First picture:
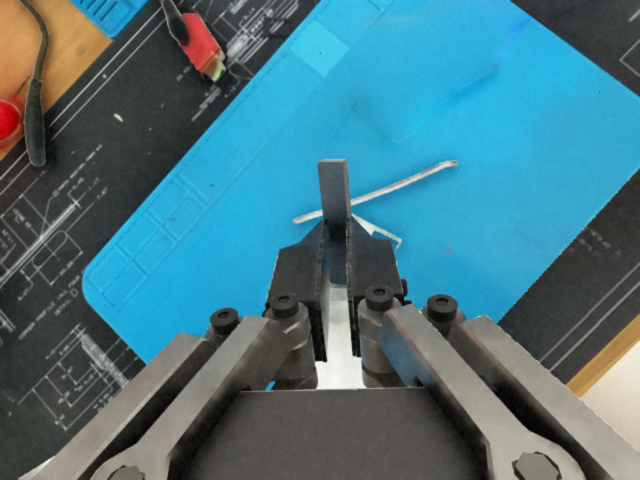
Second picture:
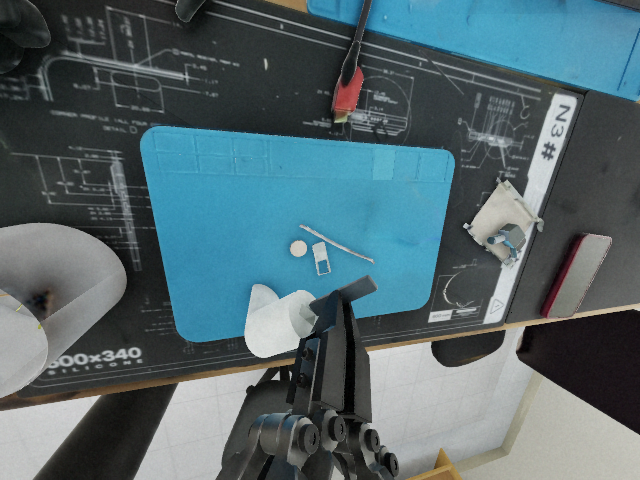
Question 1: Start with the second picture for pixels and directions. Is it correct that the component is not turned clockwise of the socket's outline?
No
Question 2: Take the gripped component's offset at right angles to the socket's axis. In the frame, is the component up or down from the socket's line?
It's up from the line in the frame.
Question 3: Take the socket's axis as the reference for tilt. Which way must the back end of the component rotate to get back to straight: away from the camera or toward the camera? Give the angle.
Away from the camera, 2.9°
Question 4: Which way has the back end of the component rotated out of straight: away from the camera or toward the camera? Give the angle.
Toward the camera, 2.9°
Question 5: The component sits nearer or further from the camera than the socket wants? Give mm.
Further, 5 mm.
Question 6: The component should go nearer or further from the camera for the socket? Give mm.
Nearer, 5 mm.
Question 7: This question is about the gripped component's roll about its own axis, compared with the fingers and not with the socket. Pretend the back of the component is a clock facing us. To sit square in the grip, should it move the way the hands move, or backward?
It should move backward, 22.7°.
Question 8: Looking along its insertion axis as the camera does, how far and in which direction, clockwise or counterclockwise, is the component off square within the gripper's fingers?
It's 22.7° clockwise off square in the fingers.
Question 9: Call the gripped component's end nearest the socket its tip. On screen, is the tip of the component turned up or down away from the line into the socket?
down
